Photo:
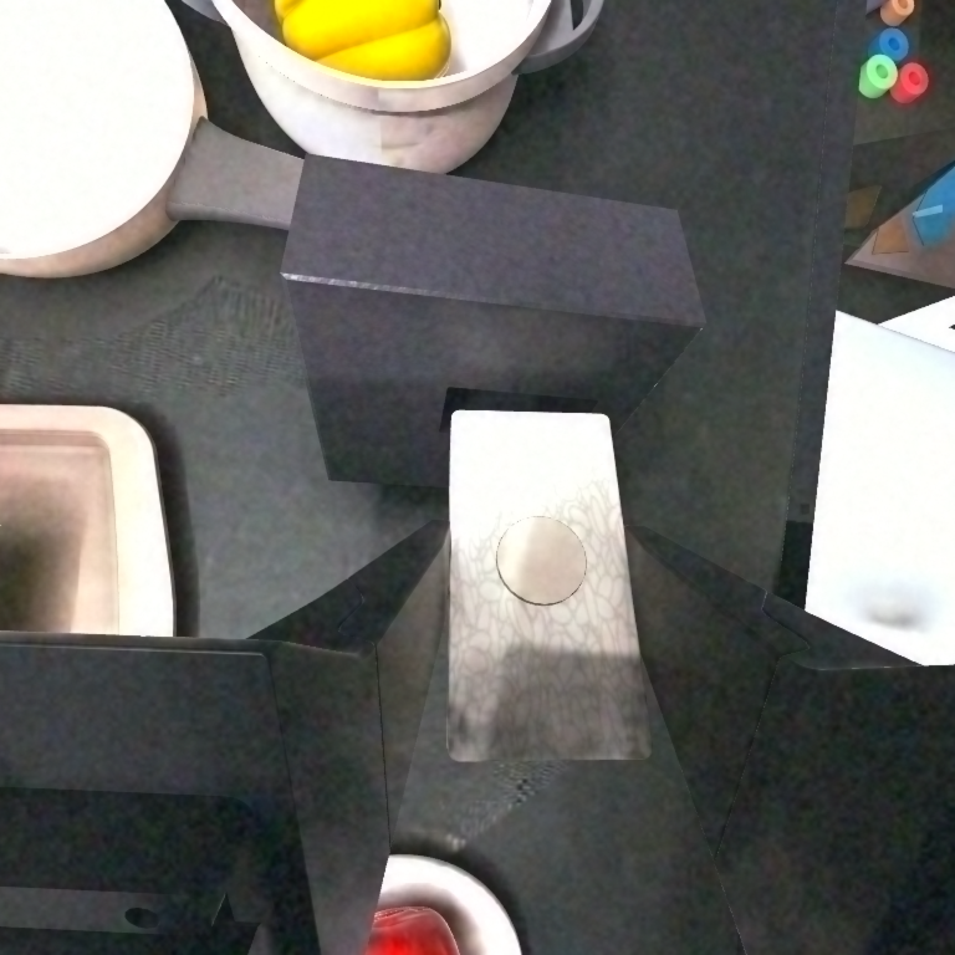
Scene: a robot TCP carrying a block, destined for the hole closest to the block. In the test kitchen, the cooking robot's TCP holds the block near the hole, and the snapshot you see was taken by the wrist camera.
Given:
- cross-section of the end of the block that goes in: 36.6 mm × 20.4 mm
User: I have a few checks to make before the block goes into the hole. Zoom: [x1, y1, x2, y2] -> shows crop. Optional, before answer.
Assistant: [250, 340, 800, 890]
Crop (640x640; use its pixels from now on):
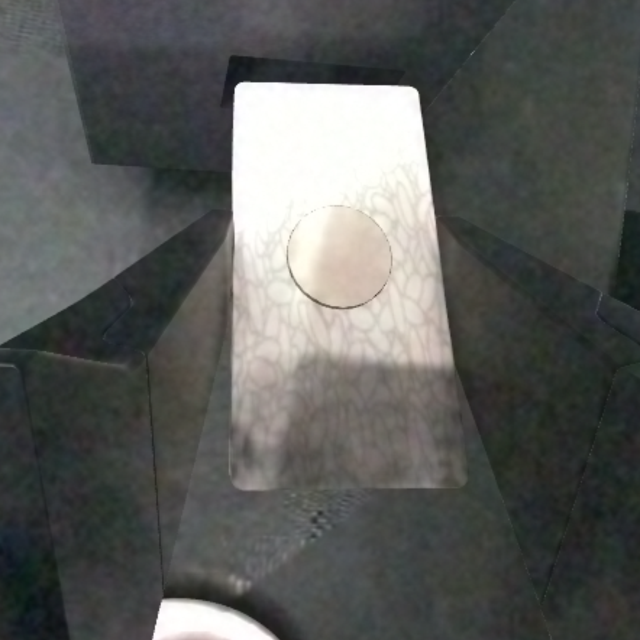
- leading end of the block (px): (319, 108)
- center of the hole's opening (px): (308, 90)
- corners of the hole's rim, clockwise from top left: (230, 54), (406, 70), (373, 119), (220, 107)
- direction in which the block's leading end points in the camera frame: [-0.01, -0.91, 0.42]
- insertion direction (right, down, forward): [-0.01, -0.90, 0.43]
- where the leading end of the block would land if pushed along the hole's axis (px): (318, 80)
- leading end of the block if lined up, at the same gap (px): (309, 117)
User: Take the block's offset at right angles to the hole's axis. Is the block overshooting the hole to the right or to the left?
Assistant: right
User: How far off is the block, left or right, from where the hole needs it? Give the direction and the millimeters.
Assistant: 2.3 mm right
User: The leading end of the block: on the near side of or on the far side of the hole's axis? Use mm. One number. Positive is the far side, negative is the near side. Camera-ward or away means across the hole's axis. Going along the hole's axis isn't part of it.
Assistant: -3.7
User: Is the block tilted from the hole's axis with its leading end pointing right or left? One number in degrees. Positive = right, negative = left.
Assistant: 0
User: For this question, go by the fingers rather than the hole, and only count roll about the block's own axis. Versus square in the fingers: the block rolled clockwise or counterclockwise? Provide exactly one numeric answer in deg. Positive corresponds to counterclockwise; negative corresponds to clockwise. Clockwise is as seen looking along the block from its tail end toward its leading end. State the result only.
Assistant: -4
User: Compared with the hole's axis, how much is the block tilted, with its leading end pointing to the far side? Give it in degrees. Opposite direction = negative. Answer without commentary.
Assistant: 0
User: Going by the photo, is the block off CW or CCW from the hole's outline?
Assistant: It's off 5° CCW.
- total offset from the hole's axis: 4.3 mm
